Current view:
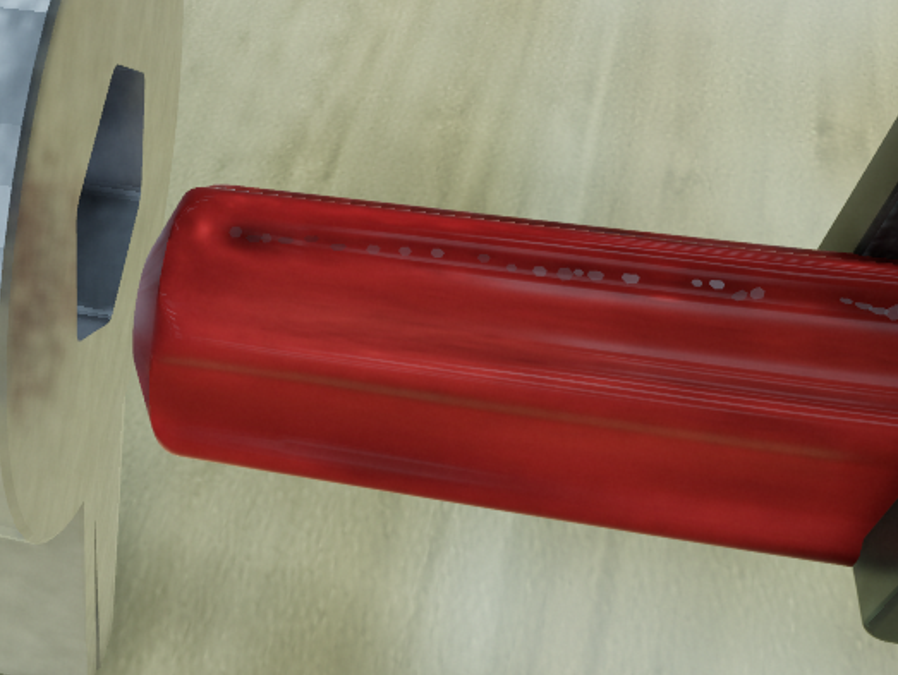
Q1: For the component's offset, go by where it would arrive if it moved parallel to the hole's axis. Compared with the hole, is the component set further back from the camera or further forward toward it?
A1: Further forward

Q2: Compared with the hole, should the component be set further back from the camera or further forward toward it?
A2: Further back

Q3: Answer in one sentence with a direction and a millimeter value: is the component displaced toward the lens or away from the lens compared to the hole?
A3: It is displaced 2.0 mm toward the lens.

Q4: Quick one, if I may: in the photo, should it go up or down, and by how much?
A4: Up, 9.9 mm

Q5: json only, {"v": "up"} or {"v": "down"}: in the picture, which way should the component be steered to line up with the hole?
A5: {"v": "up"}

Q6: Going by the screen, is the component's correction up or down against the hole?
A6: The correction is up on the screen.

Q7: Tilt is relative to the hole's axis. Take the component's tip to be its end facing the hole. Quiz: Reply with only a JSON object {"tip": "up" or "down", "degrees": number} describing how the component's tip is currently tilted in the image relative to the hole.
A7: {"tip": "down", "degrees": 2}
